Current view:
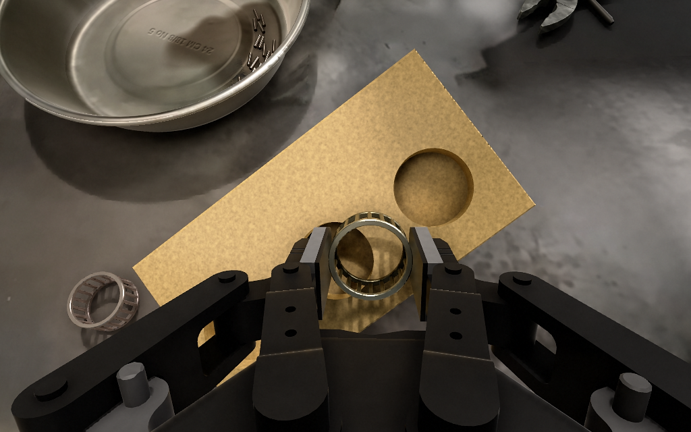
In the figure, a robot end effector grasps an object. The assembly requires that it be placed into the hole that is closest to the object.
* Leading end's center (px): (369,248)
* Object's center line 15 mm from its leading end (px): (370,258)
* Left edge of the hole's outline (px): (296,260)
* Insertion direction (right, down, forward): [0.08, 0.00, 1.00]

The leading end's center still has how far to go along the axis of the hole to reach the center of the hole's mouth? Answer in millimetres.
Hard to tell from nearly end-on: about 0 to 8 mm. A side view would help.
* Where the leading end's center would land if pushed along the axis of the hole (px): (369,247)
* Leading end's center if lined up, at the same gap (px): (334,261)

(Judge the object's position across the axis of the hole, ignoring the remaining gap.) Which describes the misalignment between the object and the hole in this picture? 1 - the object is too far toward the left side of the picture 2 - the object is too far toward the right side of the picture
2

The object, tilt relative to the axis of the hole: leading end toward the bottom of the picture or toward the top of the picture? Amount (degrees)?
Up, 11 degrees

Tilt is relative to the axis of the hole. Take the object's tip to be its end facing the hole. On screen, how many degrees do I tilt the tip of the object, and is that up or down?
11°, down

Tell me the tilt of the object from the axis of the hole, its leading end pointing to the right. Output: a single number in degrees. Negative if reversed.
-1

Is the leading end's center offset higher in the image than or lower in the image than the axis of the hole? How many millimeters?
Higher, 6.0 mm

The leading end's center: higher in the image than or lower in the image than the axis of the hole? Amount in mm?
Higher, 6.0 mm
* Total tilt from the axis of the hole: 11 degrees
